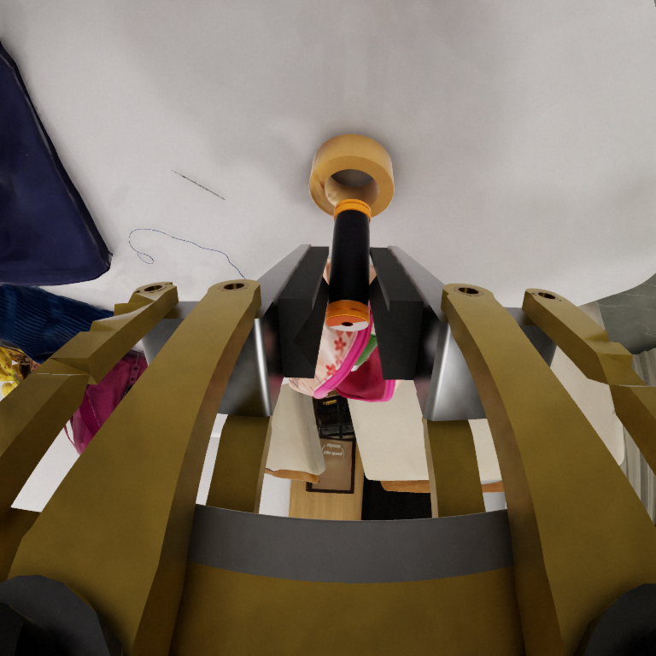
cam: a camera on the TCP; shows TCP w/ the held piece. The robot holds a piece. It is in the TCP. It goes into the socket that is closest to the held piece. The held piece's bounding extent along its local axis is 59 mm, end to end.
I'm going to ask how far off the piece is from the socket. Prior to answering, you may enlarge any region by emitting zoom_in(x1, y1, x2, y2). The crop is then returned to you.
zoom_in(250, 120, 470, 340)
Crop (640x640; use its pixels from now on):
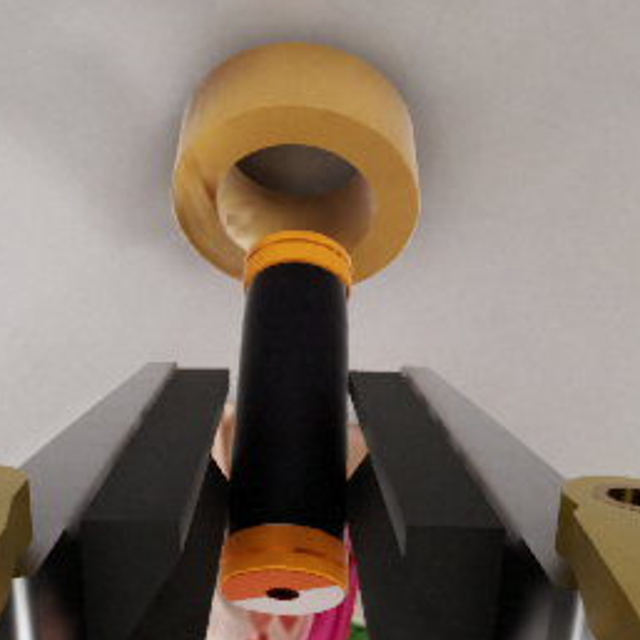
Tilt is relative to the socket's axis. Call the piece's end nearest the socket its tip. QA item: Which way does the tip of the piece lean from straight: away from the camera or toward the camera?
The tip leans 4.6° toward the camera.
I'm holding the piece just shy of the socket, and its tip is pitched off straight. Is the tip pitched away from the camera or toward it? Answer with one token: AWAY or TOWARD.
TOWARD
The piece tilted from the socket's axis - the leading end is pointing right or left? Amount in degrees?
right, 0.3°
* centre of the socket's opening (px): (296, 207)
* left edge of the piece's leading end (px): (244, 262)
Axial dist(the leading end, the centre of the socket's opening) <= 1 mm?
no
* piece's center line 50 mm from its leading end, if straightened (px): (287, 524)
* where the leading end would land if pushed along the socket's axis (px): (299, 209)
